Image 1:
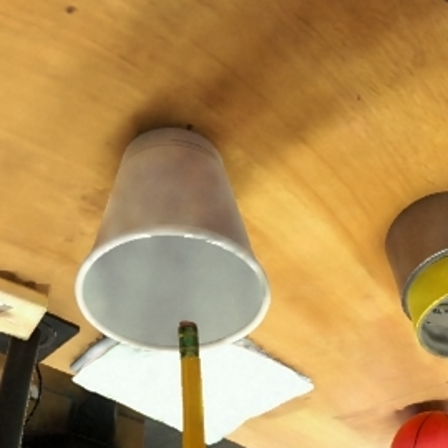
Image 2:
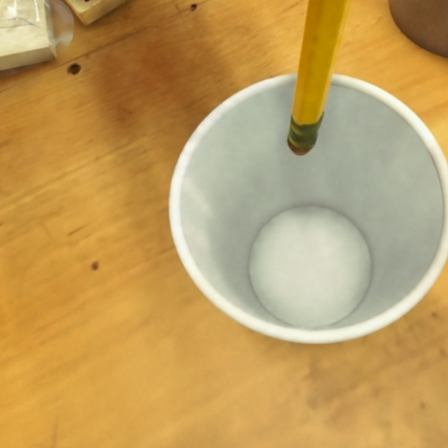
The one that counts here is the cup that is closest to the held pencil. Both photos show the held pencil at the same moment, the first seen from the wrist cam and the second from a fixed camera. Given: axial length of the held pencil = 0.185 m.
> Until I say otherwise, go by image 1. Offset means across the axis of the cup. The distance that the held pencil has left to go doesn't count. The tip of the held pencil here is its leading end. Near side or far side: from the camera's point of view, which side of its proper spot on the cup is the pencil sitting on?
Near side

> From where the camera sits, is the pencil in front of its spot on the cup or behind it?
in front

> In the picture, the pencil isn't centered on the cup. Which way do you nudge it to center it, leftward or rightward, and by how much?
Leftward, 6.8 mm

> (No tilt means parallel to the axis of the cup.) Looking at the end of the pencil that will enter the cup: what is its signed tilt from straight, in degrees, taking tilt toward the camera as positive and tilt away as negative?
5.6°

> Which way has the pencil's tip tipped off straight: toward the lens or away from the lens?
Toward the lens, by 5.6°.

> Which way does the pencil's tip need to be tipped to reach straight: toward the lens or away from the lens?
Away from the lens, by 5.6°.

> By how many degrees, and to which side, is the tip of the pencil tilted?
3.9° to the left
